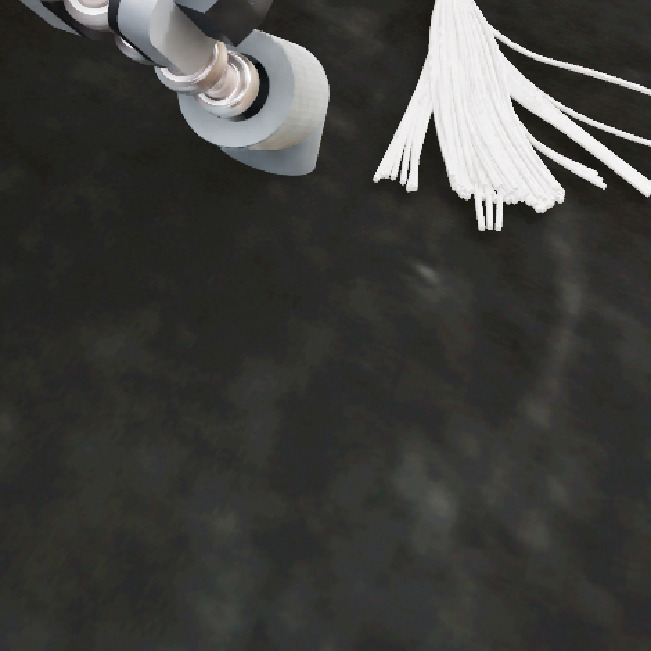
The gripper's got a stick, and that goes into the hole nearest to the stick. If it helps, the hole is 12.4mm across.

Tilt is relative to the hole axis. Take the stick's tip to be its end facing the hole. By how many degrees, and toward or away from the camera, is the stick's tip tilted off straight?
6 degrees, toward the camera.
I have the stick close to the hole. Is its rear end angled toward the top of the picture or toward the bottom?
Top
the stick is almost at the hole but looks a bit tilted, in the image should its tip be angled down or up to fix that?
its tip should be angled up.
